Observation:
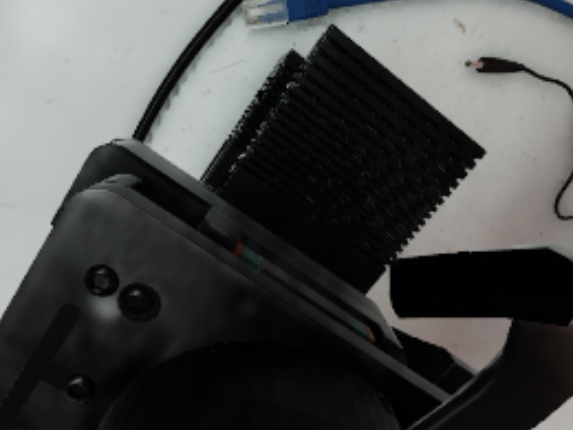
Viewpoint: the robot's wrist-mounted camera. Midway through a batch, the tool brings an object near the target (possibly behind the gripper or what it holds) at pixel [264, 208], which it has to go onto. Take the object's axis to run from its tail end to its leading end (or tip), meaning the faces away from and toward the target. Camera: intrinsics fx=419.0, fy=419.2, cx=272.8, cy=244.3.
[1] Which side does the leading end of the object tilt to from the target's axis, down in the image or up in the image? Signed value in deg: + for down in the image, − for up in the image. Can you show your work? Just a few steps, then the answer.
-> Leading end at (281, 238)
10 mm back along its center line: (282, 245)
If it were straight, that would be at (286, 245)
The difference has a component of 0.7 px down in the image
At about 2.44 px/mm, that's 0.7 / 2.44 = 0.3 mm
Its tail end leans asin(0.3 / 10) = 2° that way, so its leading end points up in the image
Final answer: -2

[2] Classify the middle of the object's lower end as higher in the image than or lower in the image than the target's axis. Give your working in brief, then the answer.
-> Leading end at (281, 238), target at (264, 208)
Gap along the axis ≈ 44.0 mm
Pushed straight on, it lands at (263, 216)
Its miss has a component of 7.6 px down in the image
Scale that way ≈ 1.91 px/mm
Offset = 7.6 / 1.91 = 4.0 mm
Final answer: lower

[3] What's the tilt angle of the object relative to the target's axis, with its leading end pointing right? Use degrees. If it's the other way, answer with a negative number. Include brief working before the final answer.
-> Leading end at (281, 238)
10 mm back along its center line: (282, 245)
If it were straight, that would be at (286, 245)
The difference has a component of 4.1 px left
At about 2.48 px/mm, that's 4.1 / 2.48 = 1.7 mm
Its tail end leans asin(1.7 / 10) = 10° that way, so its leading end points right
Final answer: 10
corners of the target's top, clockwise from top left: (291, 46), (393, 132), (240, 345), (132, 286)
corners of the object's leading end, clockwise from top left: (319, 36), (454, 145), (252, 393), (127, 321)
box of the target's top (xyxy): [132, 46, 393, 345]
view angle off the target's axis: 15 deg
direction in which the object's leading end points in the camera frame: [-0.02, -0.31, 0.95]
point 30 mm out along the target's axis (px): (275, 221)
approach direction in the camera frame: [-0.19, -0.27, 0.94]
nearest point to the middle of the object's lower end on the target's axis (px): (281, 229)
